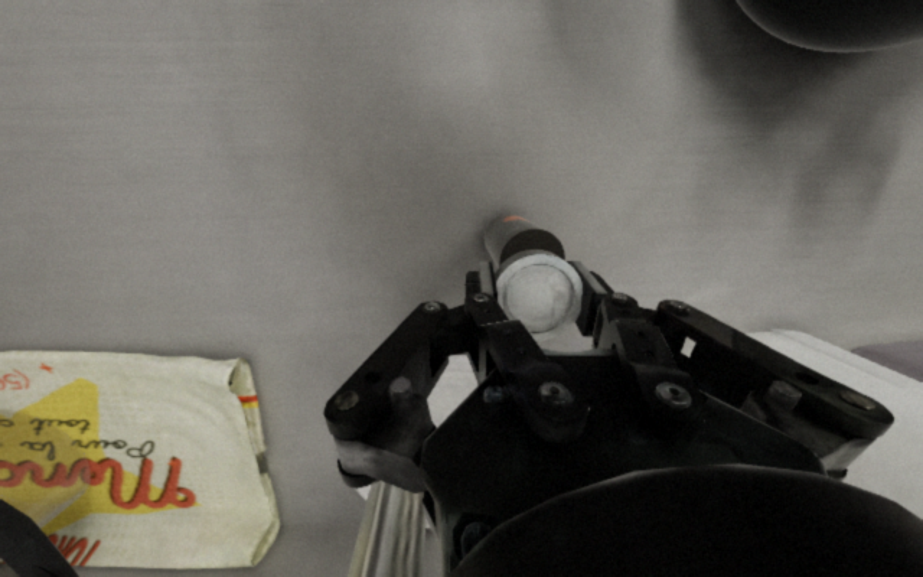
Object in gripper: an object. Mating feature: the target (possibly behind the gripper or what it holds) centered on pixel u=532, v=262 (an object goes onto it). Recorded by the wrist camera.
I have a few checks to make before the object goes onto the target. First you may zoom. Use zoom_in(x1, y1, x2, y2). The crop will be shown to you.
zoom_in(440, 190, 600, 350)
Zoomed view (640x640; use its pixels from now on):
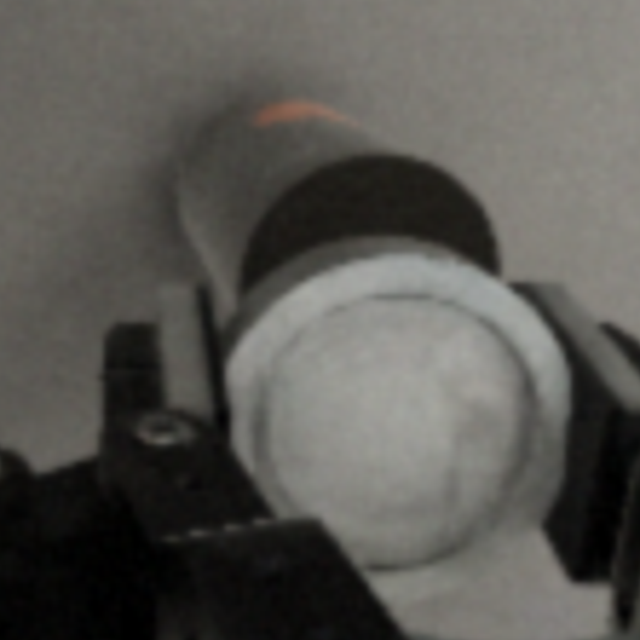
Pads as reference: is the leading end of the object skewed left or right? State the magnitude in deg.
Right, 1°
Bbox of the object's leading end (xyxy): [202, 236, 539, 559]
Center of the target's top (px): (369, 286)
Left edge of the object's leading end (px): (201, 403)
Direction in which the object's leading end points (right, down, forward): [0.02, -0.27, 0.96]
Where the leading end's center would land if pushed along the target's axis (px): (297, 306)
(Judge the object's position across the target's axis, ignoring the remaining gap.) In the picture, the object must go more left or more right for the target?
More right
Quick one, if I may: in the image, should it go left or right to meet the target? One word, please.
right
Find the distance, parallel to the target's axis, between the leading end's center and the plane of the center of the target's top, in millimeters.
Can't tell exactly from this far: roughly 41 to 62 mm. A closer look would settle it.
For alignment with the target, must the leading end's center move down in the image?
No
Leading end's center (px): (369, 403)
